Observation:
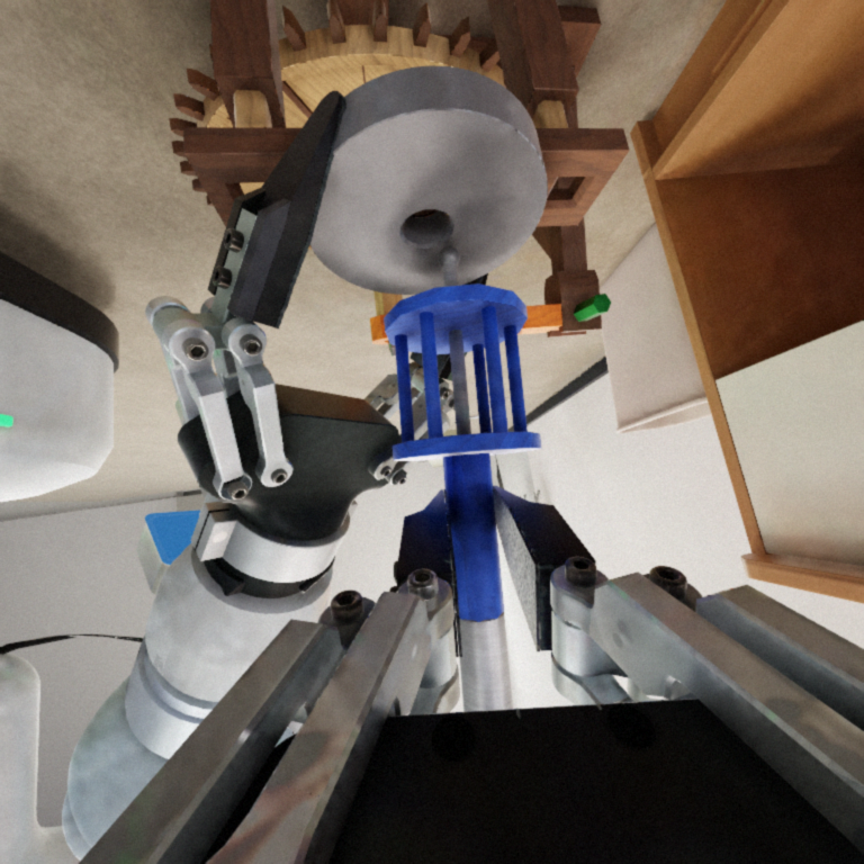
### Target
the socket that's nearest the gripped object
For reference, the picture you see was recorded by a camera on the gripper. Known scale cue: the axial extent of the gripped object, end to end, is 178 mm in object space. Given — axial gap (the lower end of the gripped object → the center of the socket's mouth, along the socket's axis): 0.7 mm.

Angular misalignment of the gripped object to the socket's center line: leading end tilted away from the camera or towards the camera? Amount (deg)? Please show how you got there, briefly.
Leading end at (447, 247)
50 mm back along its center line: (459, 381)
If it were straight, that would be at (469, 377)
The difference has a component of 2.7 px away from the camera
At about 0.86 px/mm, that's 2.7 / 0.86 = 3.1 mm
Its tail end leans asin(3.1 / 50) = 4° that way, so its leading end points towards the camera
Answer: towards, 4 degrees

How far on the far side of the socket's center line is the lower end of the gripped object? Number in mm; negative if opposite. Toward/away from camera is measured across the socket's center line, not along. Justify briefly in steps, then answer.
Leading end at (447, 247), socket at (427, 230)
Gap along the axis ≈ 0.7 mm
Pushed straight in, it lands at (447, 246)
Its miss has a component of 19.9 px away from the camera
Scale that way ≈ 1.91 px/mm
Offset = 19.9 / 1.91 = 10.4 mm
Answer: 10.4

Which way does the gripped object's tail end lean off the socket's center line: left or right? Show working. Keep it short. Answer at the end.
Leading end at (447, 247)
50 mm back along its center line: (459, 381)
If it were straight, that would be at (469, 377)
The difference has a component of 10.6 px left
At about 2.9 px/mm, that's 10.6 / 2.9 = 3.7 mm
Its tail end leans asin(3.7 / 50) = 4° that way, so its leading end points right
Answer: left

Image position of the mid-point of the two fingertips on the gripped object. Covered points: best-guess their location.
(467, 494)

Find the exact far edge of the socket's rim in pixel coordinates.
(430, 246)

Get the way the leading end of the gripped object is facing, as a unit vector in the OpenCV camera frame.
[-0.08, -0.99, 0.11]
